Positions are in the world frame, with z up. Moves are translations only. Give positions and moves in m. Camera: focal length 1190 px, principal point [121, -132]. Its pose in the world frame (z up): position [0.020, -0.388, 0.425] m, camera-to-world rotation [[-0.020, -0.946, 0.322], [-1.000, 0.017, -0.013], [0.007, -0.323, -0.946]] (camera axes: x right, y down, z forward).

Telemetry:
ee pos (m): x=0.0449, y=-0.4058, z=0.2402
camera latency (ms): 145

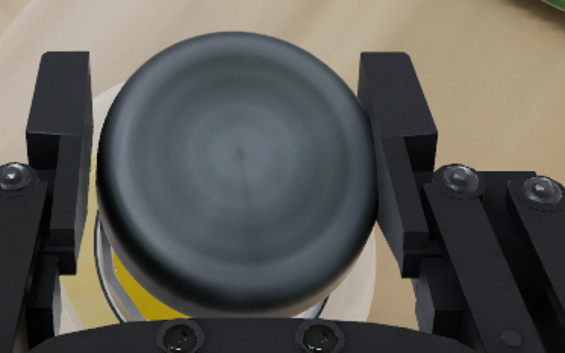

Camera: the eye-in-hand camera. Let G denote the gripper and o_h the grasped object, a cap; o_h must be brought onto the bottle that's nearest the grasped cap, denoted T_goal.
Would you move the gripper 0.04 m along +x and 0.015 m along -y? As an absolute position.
x=0.0849, y=-0.4208, z=0.2402

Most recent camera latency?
145 ms
